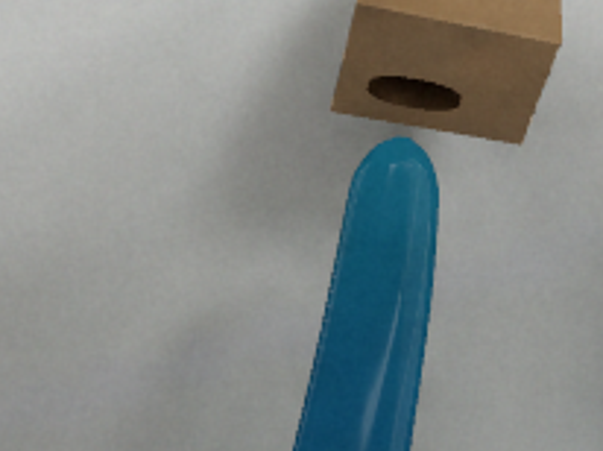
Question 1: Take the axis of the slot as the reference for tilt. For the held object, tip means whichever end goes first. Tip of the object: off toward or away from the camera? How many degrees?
Toward, 5.4°

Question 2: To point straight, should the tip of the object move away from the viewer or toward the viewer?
away

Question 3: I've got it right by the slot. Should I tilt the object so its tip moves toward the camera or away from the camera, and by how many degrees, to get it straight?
Tip away from the camera, 5.4°

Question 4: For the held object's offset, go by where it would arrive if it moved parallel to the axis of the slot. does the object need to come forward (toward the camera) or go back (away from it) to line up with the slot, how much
back, 3.3 mm

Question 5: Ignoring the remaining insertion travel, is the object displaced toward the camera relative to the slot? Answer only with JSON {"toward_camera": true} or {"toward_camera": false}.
{"toward_camera": true}

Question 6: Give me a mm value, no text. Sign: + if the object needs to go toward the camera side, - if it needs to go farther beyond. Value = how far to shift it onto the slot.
-3.3
